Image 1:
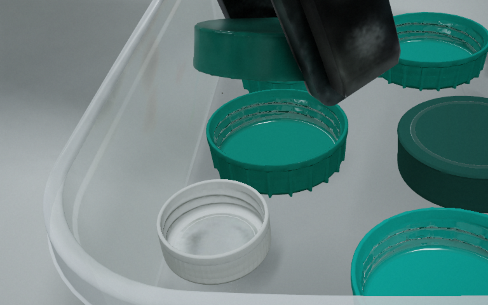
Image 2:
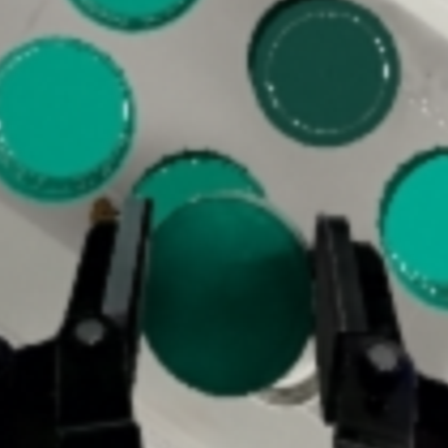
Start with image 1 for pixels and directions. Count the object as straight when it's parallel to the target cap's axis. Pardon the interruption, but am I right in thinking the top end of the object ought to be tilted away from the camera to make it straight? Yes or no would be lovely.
No
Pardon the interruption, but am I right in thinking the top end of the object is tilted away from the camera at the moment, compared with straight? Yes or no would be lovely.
Yes
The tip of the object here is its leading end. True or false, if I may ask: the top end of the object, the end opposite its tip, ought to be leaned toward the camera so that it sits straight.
True
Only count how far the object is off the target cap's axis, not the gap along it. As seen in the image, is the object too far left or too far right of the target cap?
Too far right
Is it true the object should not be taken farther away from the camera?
No
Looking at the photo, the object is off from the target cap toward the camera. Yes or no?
Yes
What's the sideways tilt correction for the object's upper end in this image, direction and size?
Left, 5°
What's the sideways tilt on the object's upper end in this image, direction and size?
Right, 5°
